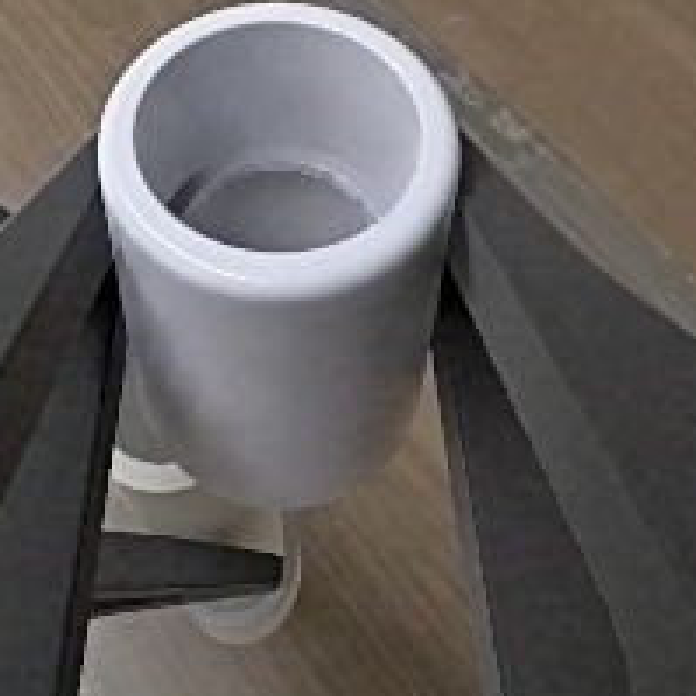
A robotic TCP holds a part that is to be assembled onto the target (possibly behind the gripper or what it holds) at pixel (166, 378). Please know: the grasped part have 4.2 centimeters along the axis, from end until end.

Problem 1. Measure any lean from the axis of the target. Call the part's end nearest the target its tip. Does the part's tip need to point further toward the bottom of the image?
No
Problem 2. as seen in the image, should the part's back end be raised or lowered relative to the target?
it should be lowered.
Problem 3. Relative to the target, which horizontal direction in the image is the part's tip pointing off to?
Left
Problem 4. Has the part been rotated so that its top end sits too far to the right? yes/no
yes
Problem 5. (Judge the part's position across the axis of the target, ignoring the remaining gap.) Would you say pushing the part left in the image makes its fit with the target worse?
No
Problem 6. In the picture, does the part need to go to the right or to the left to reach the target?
It needs to go to the left.
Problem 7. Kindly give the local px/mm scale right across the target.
7.6
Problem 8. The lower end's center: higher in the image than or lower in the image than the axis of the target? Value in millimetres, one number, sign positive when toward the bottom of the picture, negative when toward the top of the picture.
2.0
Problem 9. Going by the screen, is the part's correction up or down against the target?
The correction is up on the screen.
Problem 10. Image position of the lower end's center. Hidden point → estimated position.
[278, 356]
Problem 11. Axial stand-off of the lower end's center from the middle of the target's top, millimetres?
16.6 mm
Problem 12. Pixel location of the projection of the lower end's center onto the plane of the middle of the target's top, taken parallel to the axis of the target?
[282, 393]
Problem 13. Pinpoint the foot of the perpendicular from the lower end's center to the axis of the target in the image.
[150, 340]
